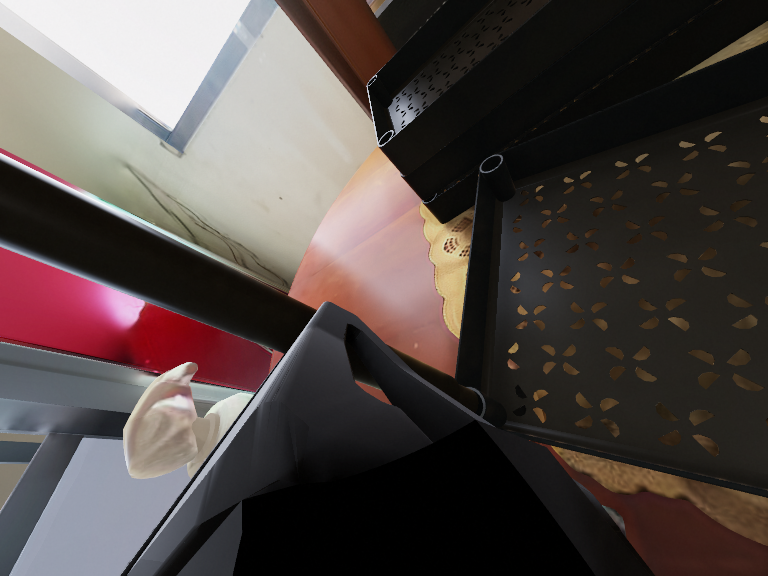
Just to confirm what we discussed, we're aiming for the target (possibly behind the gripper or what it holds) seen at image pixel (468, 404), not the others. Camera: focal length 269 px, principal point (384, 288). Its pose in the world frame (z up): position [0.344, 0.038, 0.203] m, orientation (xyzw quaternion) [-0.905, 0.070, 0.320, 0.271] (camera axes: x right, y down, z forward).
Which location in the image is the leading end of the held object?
(466, 403)
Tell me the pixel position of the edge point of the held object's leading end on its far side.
(456, 399)
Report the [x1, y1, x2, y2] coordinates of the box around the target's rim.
[455, 390, 482, 420]
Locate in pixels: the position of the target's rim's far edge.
(455, 399)
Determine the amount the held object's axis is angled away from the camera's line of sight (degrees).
36°
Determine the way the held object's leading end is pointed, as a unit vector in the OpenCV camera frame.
[0.74, 0.47, 0.49]
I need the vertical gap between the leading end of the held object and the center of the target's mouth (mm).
1.8 mm
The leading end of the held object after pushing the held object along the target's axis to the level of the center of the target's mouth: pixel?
(468, 403)
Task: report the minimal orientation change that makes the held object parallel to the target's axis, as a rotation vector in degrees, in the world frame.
[6, 10, 0]
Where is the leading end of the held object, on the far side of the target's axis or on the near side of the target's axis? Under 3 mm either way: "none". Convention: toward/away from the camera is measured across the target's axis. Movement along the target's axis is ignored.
none
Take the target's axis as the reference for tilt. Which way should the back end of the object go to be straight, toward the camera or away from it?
Toward the camera, by 12°.
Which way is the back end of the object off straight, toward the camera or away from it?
Away from the camera, by 12°.
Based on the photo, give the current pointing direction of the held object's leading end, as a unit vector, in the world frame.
[0.18, -0.10, -0.98]
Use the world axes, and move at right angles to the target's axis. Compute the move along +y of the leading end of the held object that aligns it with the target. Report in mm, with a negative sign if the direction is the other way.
-0.5
